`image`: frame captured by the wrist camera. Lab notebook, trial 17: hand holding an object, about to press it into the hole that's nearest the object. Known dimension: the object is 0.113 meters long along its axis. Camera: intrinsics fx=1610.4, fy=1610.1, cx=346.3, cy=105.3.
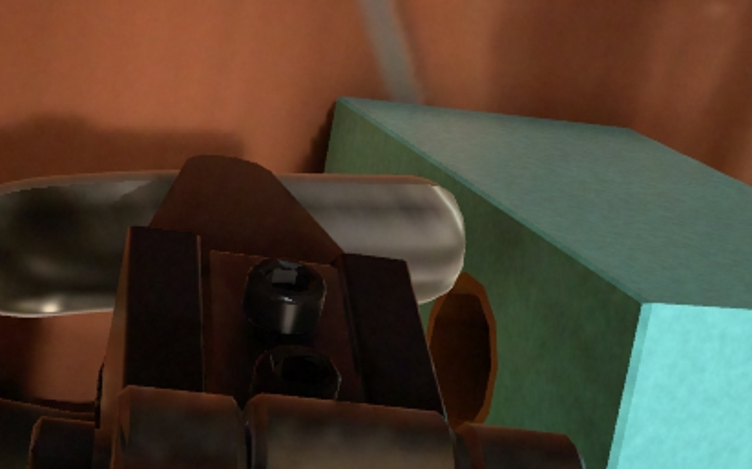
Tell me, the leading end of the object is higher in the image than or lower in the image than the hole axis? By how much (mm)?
11.8 mm higher

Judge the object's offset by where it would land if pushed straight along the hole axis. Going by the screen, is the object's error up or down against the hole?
The error is up on the screen.

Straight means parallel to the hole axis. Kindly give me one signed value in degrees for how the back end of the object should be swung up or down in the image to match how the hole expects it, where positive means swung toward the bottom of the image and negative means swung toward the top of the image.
-4°

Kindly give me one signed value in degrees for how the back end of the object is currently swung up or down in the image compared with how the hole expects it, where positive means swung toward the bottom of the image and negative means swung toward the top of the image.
+4°

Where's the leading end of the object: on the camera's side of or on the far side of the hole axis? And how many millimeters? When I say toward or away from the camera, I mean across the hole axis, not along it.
10.8 mm to the camera's side

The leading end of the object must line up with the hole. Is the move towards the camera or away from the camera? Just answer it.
away
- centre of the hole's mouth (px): (458, 359)
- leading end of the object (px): (447, 241)
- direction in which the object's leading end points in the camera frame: [0.92, 0.04, 0.39]
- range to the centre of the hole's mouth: 17.1 cm
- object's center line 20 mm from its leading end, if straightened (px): (253, 225)
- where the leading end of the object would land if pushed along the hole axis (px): (512, 246)
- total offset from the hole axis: 16.0 mm
